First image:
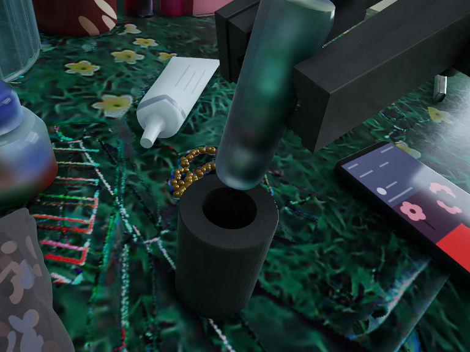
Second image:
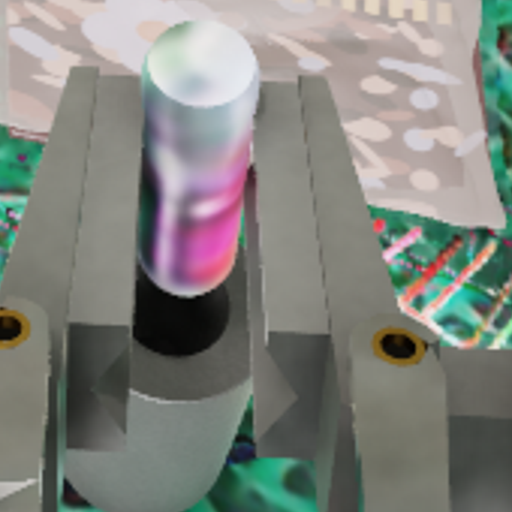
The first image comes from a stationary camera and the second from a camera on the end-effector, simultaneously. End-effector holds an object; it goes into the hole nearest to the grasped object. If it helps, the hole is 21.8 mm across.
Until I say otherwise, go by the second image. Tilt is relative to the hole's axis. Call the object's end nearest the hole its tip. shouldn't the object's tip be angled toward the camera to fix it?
yes
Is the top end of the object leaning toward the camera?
Yes
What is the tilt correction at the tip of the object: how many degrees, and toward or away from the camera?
4° toward the camera
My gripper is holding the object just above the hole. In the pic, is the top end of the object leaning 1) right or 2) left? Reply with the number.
2
